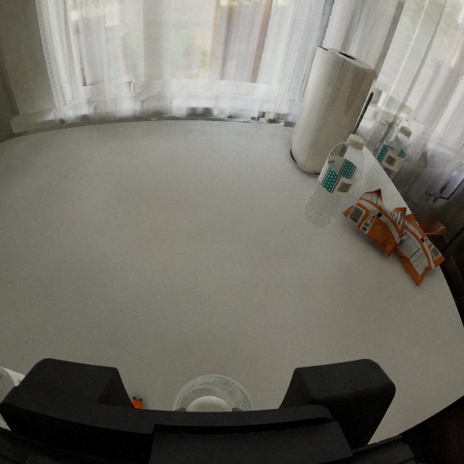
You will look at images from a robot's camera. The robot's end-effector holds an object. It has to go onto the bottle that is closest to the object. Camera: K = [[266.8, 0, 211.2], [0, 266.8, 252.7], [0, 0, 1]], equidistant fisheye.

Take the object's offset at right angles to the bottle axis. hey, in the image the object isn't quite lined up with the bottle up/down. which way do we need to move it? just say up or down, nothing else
up
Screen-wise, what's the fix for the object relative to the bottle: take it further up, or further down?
Take it further up on the screen.
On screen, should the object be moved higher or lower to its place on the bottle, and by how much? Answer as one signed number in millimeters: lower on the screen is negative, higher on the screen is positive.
+3 mm
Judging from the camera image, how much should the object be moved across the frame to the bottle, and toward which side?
7 mm toward the right
